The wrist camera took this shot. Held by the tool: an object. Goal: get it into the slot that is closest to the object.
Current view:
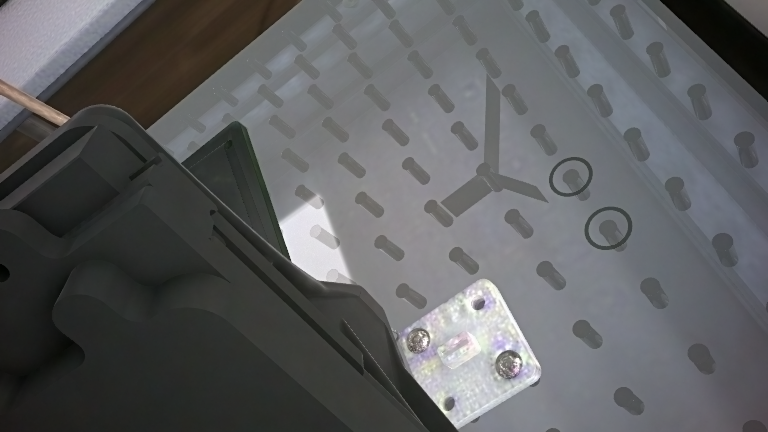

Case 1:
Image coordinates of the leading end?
[395, 343]
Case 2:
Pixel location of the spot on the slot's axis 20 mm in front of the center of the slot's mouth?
[426, 330]
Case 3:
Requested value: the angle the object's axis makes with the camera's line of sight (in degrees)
35.3°
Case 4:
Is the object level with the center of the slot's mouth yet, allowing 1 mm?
No
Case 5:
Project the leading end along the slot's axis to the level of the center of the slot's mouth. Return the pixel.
[443, 369]
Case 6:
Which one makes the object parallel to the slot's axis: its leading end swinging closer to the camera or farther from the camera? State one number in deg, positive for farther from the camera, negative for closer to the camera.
1.1
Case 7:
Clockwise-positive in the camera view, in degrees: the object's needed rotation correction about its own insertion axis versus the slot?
9.5°
